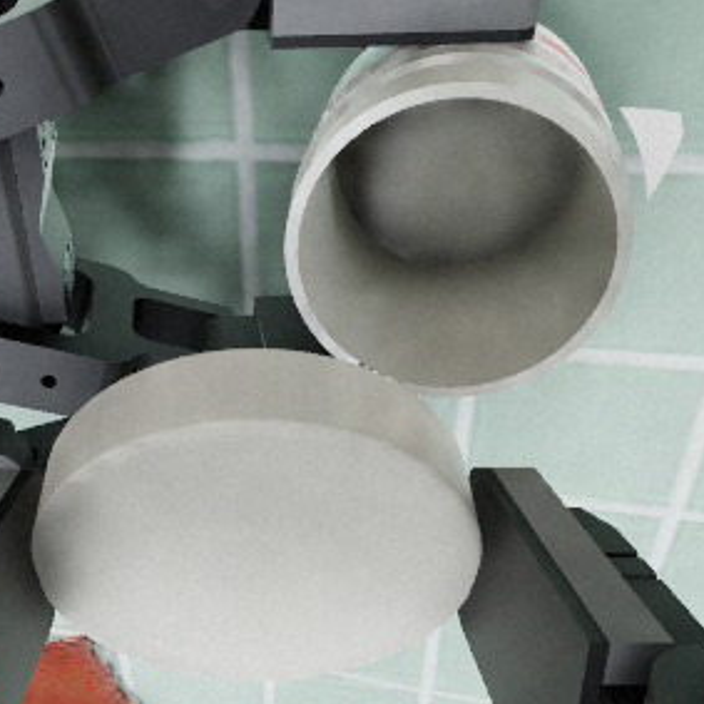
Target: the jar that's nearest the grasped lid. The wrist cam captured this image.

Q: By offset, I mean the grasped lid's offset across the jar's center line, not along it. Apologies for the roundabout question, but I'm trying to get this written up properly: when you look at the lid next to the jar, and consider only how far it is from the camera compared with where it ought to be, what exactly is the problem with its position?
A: It's too far from the camera
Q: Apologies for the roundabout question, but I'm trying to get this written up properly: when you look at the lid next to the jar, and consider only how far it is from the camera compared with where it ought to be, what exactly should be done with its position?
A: Move it closer to the camera
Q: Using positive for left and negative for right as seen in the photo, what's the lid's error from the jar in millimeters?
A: +18.8 mm
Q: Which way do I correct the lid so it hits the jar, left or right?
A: right
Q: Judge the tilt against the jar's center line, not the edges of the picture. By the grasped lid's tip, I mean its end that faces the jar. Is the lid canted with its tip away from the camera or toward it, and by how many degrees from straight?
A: Tip toward the camera, 9°
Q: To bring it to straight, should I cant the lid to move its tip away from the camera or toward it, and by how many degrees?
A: Tip away from the camera, 9°
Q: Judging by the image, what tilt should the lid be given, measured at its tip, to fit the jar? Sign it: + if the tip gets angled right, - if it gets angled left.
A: 12°
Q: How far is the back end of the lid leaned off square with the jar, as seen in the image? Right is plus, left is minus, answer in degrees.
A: 12°
